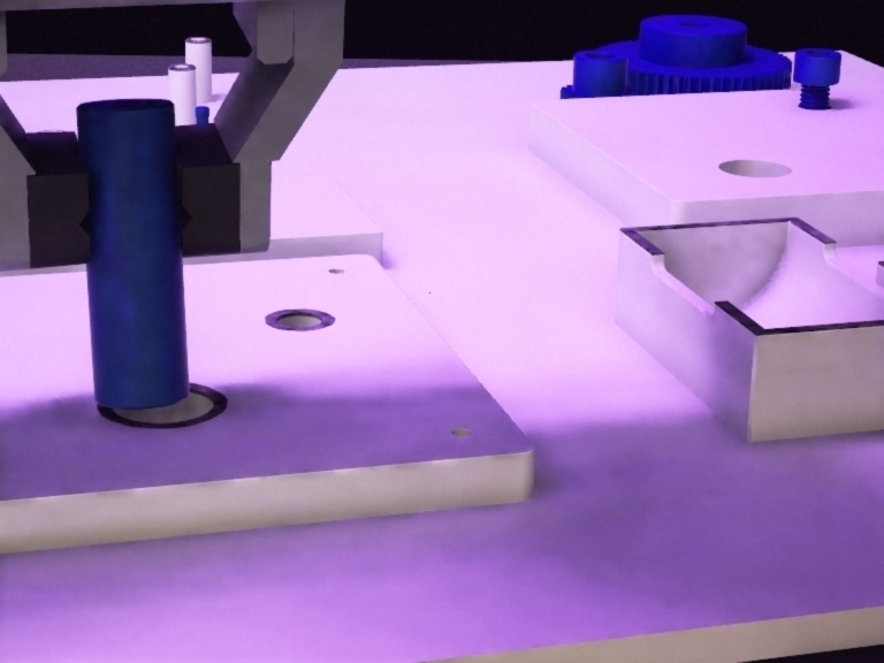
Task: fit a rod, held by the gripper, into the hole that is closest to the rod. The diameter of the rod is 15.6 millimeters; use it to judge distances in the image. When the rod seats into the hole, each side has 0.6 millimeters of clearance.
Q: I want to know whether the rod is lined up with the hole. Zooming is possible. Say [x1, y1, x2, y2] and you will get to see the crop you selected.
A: [0, 40, 490, 530]
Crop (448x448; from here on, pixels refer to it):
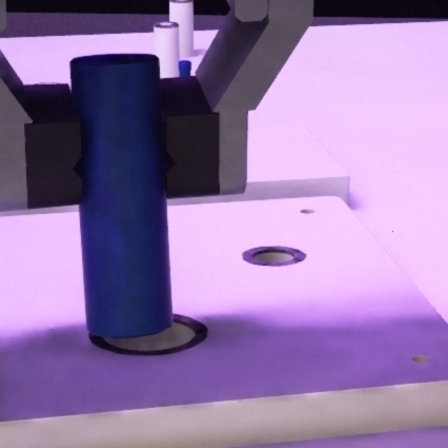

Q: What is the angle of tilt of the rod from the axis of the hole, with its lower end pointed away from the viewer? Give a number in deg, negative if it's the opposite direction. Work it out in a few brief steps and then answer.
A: Lower end at (130, 328)
30 mm back along its center line: (120, 164)
If it were straight, that would be at (125, 168)
The difference has a component of 6.0 px away from the viewer
At about 1.57 px/mm, that's 6.0 / 1.57 = 3.8 mm
Its tail end leans asin(3.8 / 30) = 7° that way, so its lower end points toward the viewer
Final answer: -7

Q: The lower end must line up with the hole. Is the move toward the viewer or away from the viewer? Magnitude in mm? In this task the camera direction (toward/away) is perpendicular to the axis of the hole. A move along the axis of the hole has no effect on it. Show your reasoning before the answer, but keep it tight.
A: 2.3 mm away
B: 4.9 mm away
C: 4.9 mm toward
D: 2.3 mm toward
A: Lower end at (130, 328), hole at (149, 333)
Gap along the axis ≈ 3.1 mm
Pushed straight in, it lands at (130, 343)
Its miss has a component of 9.8 px toward the viewer
Scale that way ≈ 2.0 px/mm
Offset = 9.8 / 2.0 = 4.9 mm
Final answer: B

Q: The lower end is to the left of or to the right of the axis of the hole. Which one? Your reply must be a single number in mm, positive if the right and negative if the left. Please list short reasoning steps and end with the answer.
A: Lower end at (130, 328), hole at (149, 333)
Gap along the axis ≈ 3.1 mm
Pushed straight in, it lands at (130, 343)
Its miss has a component of 18.8 px to the left
Scale that way ≈ 5.51 px/mm
Offset = 18.8 / 5.51 = 3.4 mm
Final answer: -3.4

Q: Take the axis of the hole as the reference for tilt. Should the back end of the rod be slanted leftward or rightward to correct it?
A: It should be slanted rightward.

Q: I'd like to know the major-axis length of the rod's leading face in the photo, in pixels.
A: 87 px

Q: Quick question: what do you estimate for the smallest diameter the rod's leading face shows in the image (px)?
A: 21 px

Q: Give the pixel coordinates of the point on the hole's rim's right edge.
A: (195, 331)

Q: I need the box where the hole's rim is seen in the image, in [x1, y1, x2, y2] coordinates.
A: [102, 316, 195, 350]

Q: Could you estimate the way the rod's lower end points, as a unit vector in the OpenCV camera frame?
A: [0.02, 0.98, 0.21]
